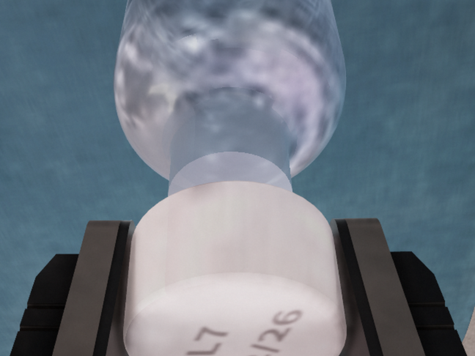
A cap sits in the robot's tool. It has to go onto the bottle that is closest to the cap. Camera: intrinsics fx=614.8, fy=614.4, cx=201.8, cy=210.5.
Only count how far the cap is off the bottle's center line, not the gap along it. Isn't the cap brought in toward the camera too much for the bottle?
Yes
